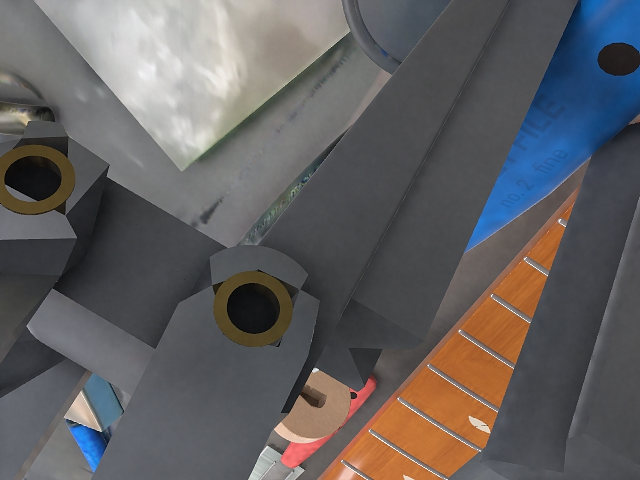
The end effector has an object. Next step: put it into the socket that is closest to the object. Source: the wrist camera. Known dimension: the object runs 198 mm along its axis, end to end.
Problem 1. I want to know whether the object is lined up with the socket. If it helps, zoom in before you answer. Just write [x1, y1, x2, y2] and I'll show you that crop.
[250, 350, 350, 450]
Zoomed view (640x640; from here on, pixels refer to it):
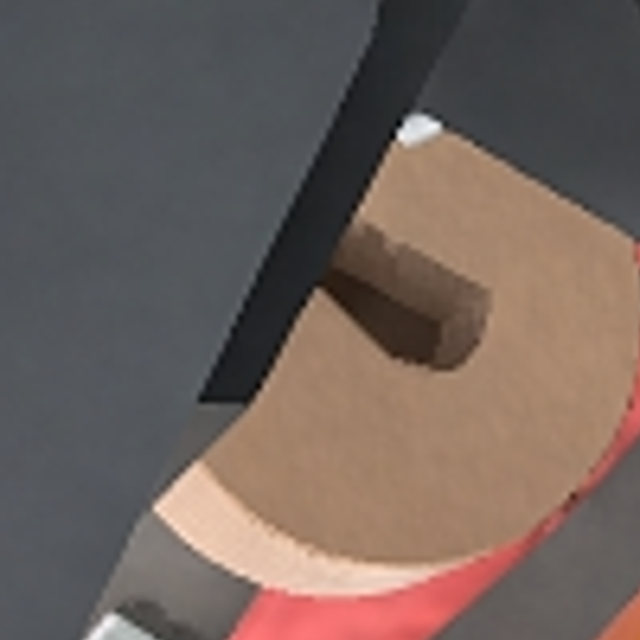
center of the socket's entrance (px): [398, 301]
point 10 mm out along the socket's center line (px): [430, 279]
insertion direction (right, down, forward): [-0.21, 0.36, 0.91]
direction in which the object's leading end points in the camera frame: [-0.23, 0.41, 0.88]

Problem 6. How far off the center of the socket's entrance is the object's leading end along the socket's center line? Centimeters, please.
Unclear from nearly end-on: probably 1 to 3.9 cm. A side view would help.
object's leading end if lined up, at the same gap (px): [508, 225]
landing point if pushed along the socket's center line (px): [302, 214]

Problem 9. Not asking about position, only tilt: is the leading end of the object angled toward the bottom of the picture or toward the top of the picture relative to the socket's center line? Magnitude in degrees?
Hard to tell from this view: somewhere between 42 deg up and 16 deg down. I'd look again from closer, or from another side.

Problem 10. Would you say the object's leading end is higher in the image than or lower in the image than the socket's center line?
higher

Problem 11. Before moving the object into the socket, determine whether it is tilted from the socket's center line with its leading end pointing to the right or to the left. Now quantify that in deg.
Unclear from this view: probably between 22 deg left and 36 deg right. A closer look or another angle would help.
